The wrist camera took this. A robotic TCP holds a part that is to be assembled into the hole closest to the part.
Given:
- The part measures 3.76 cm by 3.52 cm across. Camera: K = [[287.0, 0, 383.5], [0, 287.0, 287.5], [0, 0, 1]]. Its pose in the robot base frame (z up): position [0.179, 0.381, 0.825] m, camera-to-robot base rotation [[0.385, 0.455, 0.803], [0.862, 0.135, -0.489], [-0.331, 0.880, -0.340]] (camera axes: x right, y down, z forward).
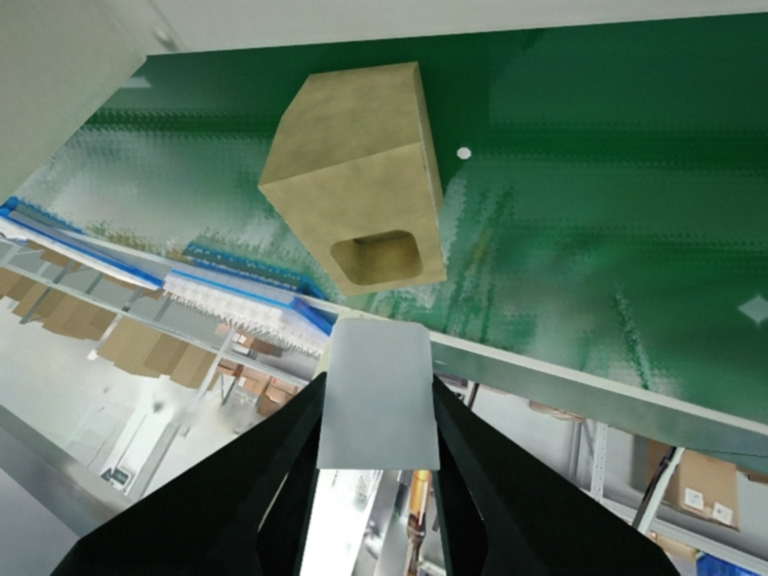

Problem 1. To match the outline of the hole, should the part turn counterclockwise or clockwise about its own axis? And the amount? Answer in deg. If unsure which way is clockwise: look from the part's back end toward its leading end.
Counterclockwise, 25°
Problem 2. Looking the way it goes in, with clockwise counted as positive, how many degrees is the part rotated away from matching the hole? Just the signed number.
+25
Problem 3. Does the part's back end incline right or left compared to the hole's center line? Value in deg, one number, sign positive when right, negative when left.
-1
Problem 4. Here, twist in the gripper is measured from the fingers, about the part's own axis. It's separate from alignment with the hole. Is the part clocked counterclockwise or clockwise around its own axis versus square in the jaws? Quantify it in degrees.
Clockwise, 8°
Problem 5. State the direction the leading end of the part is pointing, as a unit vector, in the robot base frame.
[0.04, -0.36, -0.93]
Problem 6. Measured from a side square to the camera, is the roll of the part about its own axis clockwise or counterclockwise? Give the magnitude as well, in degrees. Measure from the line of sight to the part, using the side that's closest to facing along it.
Clockwise, 7°
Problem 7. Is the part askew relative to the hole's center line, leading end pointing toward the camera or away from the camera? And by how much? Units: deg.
Toward, 1°
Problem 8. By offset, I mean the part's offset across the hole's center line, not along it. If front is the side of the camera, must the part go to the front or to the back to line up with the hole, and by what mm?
To the front, 5.0 mm.
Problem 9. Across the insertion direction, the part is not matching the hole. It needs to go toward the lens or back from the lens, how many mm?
Toward the lens, 5.0 mm.
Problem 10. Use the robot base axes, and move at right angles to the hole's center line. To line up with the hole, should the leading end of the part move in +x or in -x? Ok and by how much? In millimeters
-x, 4.5 mm
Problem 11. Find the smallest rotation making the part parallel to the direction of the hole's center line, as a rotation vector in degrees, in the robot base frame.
[-1, 0, 0]
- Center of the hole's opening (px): (378, 261)
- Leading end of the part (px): (378, 335)
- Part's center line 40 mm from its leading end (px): (375, 443)
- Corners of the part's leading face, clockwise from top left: (334, 314), (432, 321), (411, 351), (334, 346)
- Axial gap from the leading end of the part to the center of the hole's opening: 35.4 mm
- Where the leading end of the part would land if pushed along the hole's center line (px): (378, 267)
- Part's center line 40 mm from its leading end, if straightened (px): (378, 443)
